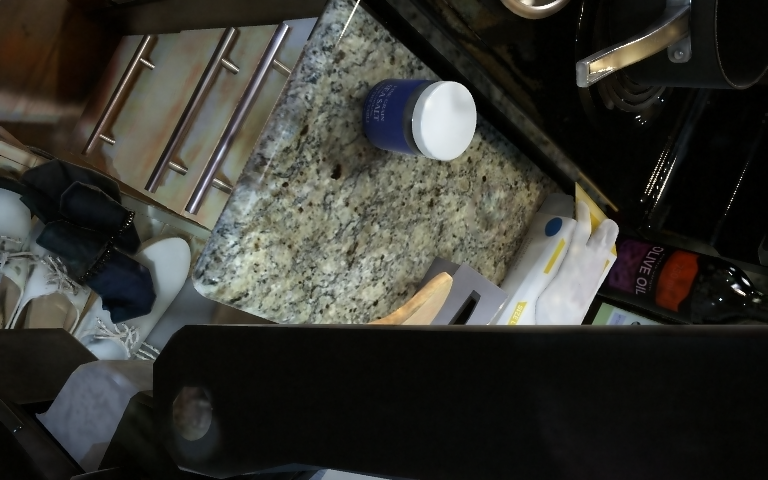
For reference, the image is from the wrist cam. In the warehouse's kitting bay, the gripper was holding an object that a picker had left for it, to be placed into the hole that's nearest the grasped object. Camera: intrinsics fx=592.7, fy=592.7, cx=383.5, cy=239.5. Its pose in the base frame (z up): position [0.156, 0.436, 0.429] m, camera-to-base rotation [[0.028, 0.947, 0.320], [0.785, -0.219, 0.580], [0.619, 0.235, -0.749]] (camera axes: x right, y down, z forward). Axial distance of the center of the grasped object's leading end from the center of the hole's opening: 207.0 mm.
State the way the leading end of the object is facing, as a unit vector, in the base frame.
[0.36, 0.78, -0.52]
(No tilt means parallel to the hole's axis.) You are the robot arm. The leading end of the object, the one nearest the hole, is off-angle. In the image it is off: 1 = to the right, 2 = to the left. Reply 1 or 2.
1
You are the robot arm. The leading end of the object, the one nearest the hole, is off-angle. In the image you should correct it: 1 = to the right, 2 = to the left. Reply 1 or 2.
2
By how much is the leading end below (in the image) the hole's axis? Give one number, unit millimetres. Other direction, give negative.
1.1
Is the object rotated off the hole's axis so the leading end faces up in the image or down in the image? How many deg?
Up, 7.5 degrees
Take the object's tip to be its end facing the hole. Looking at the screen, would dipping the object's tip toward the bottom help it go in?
Yes
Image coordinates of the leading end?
[432, 314]
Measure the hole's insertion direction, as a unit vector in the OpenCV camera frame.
[0.18, 0.18, 0.97]
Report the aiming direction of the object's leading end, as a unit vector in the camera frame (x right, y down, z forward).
[0.30, 0.05, 0.95]
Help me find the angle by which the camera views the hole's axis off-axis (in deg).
4.5 degrees
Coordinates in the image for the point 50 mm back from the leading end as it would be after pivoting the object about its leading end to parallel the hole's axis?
[422, 309]
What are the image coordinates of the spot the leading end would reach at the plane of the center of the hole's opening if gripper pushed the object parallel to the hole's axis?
[455, 327]
